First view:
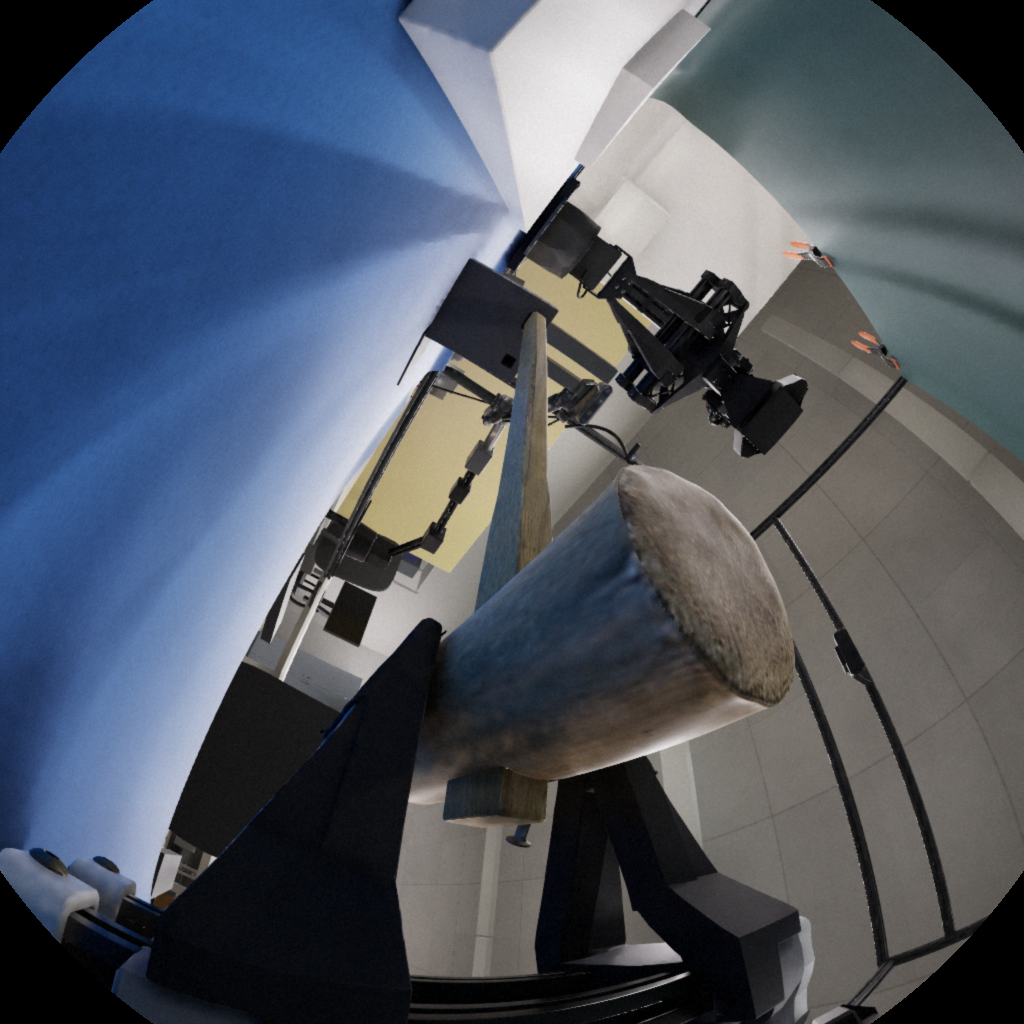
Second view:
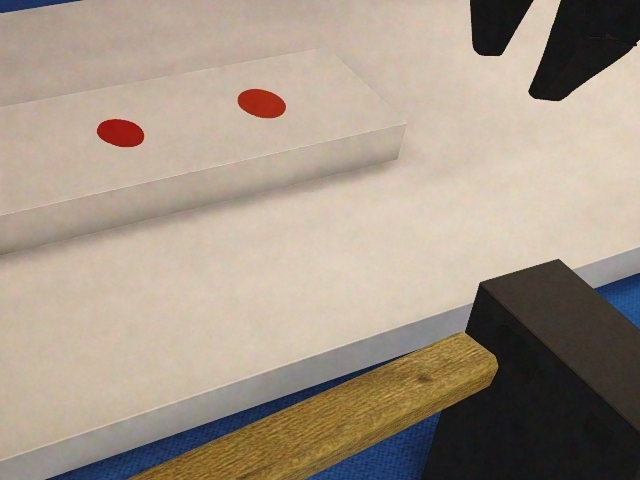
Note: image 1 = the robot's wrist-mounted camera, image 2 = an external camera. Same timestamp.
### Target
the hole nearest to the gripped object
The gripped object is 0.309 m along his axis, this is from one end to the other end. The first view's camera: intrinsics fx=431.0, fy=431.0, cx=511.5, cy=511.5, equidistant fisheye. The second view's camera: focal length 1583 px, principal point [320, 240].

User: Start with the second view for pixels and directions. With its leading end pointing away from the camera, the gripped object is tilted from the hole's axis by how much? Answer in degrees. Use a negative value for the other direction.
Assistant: 8

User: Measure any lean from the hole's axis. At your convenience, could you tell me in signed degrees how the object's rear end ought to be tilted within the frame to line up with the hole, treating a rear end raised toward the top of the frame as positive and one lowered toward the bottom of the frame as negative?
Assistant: +5°

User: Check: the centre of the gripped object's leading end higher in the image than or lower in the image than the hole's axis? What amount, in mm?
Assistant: Higher, 2.6 mm

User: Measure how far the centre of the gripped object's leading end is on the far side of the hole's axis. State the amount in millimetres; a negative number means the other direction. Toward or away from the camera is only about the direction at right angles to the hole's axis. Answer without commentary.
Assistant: 2.3
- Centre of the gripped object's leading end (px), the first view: [535, 322]
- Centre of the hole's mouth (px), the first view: [532, 324]
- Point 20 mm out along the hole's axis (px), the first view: [532, 328]
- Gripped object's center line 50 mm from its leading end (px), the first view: [533, 345]
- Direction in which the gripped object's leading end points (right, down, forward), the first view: [0.07, -0.67, 0.74]
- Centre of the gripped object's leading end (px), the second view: [474, 358]
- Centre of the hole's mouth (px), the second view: [513, 355]
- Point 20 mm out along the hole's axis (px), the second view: [459, 373]
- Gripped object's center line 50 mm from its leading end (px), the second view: [350, 418]
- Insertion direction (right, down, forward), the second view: [0.81, -0.21, 0.55]
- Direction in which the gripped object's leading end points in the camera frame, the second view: [0.70, -0.26, 0.66]
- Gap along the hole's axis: 11.7 mm
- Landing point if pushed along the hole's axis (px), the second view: [505, 348]
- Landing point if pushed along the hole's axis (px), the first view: [534, 320]

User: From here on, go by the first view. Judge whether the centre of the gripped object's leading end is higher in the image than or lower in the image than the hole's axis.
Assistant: Higher

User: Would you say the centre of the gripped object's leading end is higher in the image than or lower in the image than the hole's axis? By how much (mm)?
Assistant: Higher, 3.0 mm
